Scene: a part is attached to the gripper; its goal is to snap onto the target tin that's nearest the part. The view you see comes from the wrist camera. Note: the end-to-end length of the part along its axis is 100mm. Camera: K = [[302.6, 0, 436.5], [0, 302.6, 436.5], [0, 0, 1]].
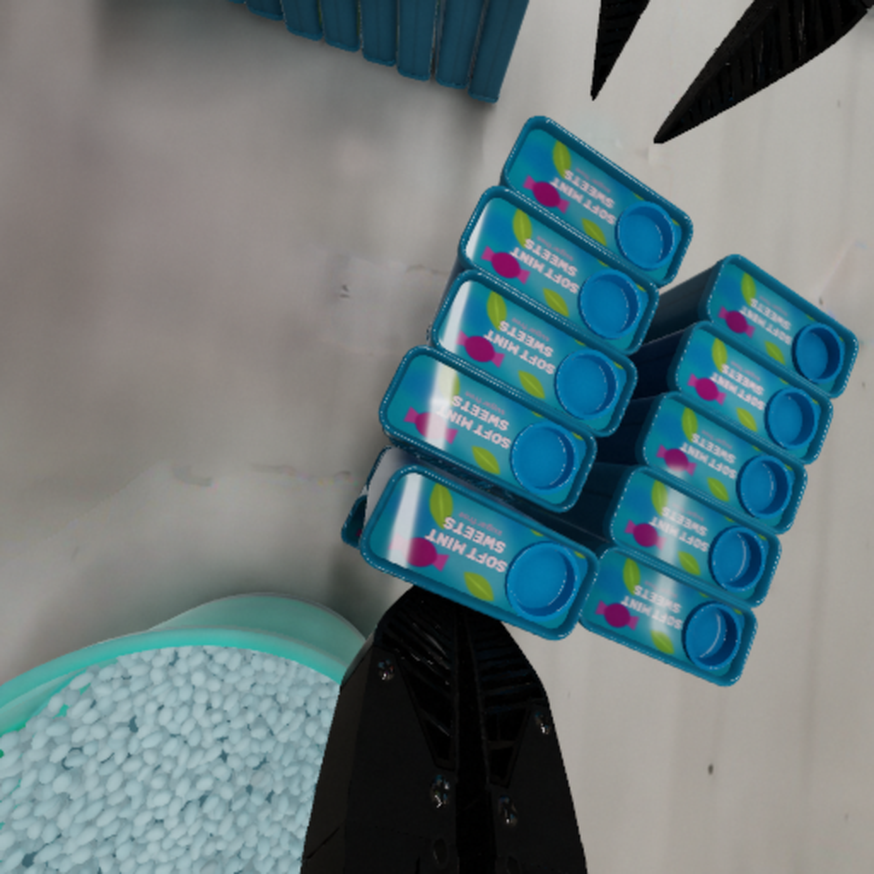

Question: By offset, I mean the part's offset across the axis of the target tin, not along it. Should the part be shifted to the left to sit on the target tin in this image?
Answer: Yes

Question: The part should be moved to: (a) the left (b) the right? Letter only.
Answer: a

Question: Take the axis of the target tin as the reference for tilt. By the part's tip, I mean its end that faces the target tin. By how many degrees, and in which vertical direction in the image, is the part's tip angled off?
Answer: 3° up

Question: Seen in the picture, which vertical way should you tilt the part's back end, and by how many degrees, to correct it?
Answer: Up, 3°

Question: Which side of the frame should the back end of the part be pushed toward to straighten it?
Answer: Left
